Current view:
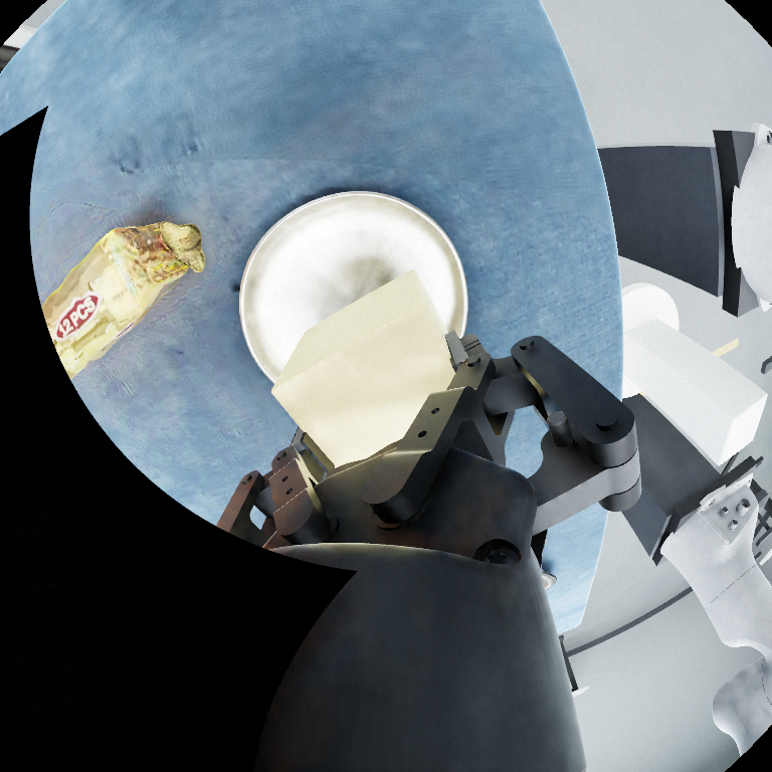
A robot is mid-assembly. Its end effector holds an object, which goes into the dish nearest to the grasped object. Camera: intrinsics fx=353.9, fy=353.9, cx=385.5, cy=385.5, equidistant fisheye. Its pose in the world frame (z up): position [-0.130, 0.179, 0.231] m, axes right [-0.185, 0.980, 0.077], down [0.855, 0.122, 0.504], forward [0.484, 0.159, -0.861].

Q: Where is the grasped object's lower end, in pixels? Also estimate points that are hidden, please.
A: (388, 350)
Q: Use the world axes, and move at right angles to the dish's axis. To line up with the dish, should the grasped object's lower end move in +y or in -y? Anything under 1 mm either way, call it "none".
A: -y
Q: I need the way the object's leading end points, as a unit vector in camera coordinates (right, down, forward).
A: [0.01, -0.49, 0.87]
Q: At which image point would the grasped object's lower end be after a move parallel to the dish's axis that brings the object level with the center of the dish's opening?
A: (387, 346)
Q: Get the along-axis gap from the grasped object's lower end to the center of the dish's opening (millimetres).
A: 5.9 mm
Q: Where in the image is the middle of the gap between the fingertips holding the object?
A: (388, 384)
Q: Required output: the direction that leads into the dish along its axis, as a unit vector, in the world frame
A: [0.00, 0.00, -1.00]
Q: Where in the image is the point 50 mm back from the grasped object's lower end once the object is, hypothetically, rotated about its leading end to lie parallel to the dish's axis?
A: (397, 396)
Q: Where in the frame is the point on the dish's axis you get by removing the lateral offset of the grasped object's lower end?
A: (355, 317)
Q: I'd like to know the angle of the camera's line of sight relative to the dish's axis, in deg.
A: 19°
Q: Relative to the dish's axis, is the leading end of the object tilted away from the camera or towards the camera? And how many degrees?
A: Away, 1°
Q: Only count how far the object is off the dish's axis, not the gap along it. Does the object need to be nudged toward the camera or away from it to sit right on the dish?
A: Toward it
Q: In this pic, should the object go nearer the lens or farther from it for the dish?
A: Nearer
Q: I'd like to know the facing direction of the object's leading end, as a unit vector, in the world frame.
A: [0.00, 0.08, -1.00]
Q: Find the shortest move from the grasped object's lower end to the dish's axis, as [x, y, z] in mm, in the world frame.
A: [-17.1, -22.1, 0.0]
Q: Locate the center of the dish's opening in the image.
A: (355, 313)
